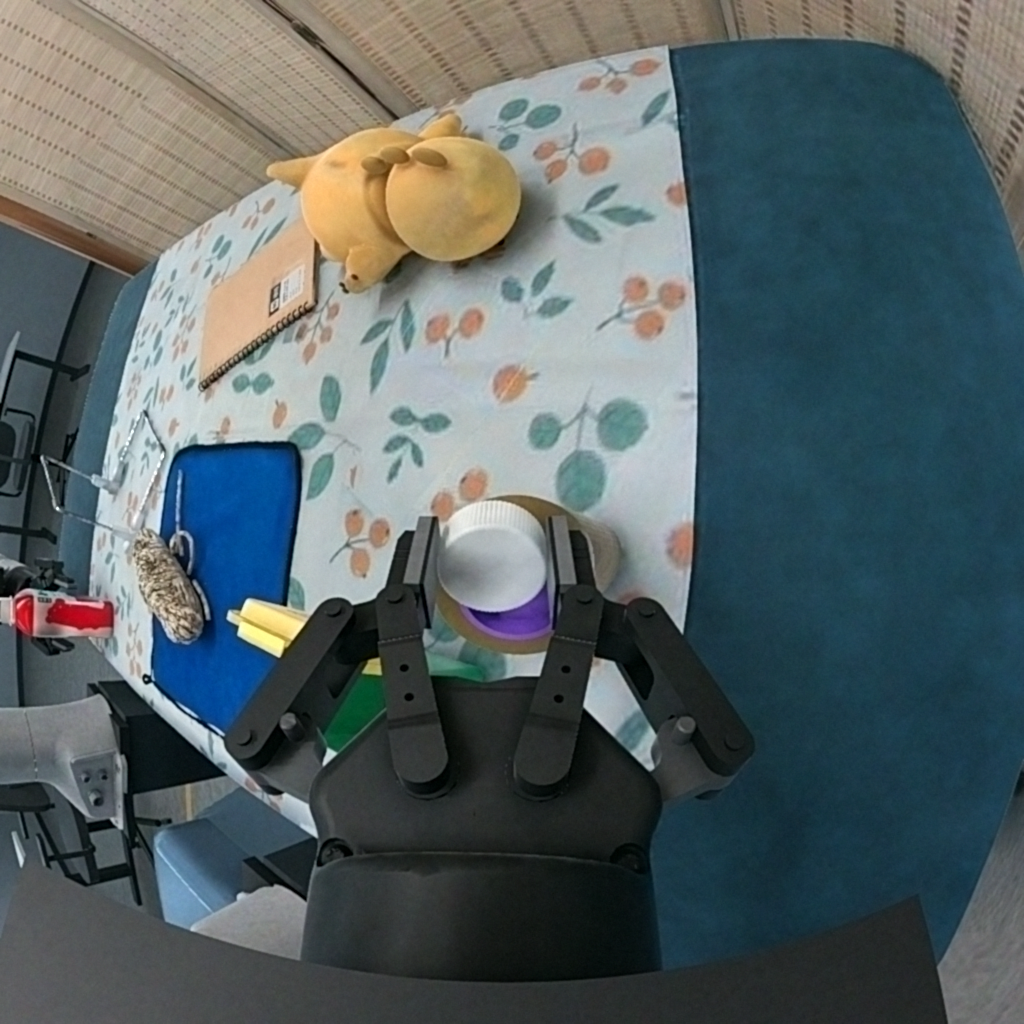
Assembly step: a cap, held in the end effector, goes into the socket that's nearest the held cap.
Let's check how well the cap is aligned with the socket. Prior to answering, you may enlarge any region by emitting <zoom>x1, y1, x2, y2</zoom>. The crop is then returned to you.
<zoom>350, 380, 680, 710</zoom>
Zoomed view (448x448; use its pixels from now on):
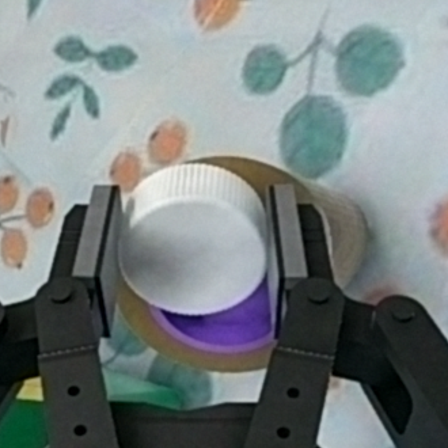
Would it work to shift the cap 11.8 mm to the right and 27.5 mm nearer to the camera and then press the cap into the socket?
Not yet. That move goes the wrong way. Tilt the cap's tail end 6° to the left, pivoting on its leading end. Shift the cap 11.8 mm to the right and 27.5 mm further from the camera. Then guide it straight in.
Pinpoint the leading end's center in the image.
[194, 225]
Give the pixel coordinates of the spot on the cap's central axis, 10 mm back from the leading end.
[193, 246]
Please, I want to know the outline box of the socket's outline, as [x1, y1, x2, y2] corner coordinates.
[155, 244, 288, 345]
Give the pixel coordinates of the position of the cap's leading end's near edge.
[204, 163]
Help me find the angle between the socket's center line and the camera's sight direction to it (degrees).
41
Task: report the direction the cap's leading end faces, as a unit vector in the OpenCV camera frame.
[0.00, -0.53, 0.85]
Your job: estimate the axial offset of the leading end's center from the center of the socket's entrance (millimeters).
2.5
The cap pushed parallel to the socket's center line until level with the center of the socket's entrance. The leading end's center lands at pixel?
[195, 220]
